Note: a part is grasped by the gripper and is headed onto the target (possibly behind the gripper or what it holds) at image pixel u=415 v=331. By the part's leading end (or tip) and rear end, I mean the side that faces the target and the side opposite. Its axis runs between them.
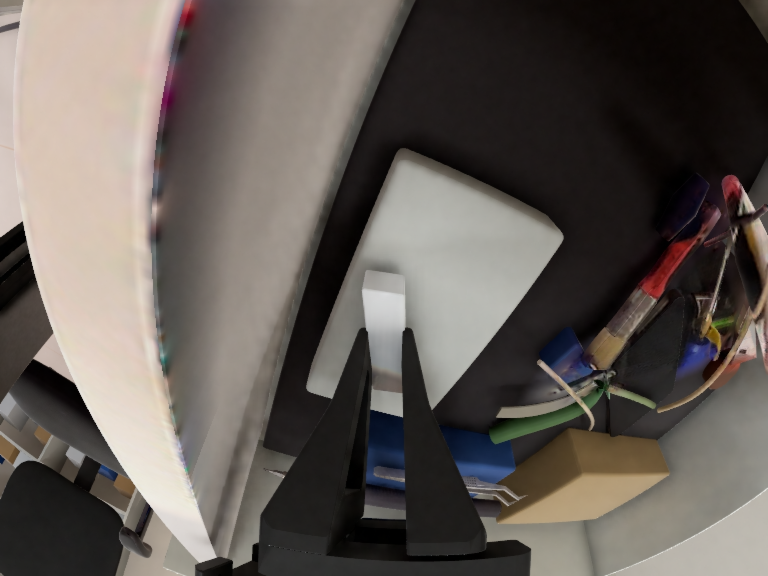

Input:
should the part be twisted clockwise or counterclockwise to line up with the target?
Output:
clockwise

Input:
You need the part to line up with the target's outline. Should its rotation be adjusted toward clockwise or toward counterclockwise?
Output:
It should be adjusted toward clockwise.

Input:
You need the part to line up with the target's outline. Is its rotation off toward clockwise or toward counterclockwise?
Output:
It's off toward counterclockwise.

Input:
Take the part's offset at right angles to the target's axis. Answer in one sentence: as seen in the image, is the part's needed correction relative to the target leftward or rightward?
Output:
Its needed correction is rightward.

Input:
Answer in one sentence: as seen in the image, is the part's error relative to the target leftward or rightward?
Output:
Its error is leftward.

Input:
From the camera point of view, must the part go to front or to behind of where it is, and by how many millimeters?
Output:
To behind, 7 mm
